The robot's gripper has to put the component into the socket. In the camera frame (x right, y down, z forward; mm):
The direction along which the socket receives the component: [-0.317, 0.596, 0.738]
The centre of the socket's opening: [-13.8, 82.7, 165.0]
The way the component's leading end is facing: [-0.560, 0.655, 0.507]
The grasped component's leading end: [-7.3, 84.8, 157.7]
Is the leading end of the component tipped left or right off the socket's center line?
left

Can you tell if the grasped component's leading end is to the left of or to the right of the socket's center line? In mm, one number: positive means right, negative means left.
+4.7

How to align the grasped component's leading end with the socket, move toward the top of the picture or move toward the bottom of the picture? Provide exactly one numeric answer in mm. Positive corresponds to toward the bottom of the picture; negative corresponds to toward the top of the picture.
-6.2

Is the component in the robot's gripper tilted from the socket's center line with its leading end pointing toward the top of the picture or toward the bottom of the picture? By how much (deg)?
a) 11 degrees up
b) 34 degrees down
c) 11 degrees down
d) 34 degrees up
c
